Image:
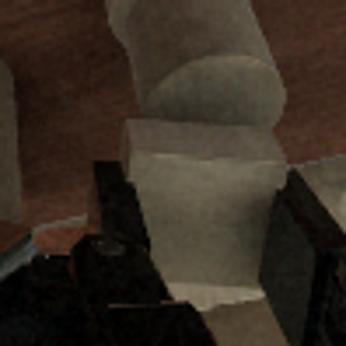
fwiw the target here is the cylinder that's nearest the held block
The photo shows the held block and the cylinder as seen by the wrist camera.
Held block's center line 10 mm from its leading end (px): (194, 211)
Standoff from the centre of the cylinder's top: 7.3 mm
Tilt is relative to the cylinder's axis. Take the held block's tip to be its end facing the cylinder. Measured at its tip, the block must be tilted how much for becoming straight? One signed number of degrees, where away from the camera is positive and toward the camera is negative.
-15°
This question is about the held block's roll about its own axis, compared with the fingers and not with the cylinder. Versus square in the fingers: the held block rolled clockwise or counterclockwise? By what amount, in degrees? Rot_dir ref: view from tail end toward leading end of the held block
2° clockwise
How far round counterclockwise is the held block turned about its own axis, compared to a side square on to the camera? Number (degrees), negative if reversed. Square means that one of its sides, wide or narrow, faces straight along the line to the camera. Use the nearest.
-22
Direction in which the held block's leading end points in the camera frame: [0.03, -0.46, 0.89]
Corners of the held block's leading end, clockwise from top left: (123, 116), (273, 126), (245, 247), (107, 237)
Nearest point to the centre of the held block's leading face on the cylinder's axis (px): (221, 137)
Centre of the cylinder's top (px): (214, 112)
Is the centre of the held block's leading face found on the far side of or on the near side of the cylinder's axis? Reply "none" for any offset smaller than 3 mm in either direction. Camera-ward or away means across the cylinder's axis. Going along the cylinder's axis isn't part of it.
Far side
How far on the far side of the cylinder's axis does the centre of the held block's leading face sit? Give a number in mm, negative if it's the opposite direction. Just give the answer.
10.9
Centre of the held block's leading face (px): (187, 184)
